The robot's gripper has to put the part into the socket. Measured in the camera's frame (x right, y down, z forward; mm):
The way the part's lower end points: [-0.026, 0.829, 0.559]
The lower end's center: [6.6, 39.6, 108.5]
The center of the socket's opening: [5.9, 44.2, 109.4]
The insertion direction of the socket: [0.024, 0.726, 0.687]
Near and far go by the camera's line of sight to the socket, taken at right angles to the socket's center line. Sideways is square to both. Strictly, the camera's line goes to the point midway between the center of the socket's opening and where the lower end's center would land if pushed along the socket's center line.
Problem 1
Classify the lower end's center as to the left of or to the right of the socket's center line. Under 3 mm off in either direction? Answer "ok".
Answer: ok
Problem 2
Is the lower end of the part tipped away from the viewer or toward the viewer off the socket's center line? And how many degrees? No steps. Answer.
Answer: 10° toward
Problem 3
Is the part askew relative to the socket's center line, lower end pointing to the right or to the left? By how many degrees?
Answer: 2° left
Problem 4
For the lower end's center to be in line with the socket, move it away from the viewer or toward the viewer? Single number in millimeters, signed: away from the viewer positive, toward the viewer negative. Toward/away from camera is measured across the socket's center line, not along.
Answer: -2.5
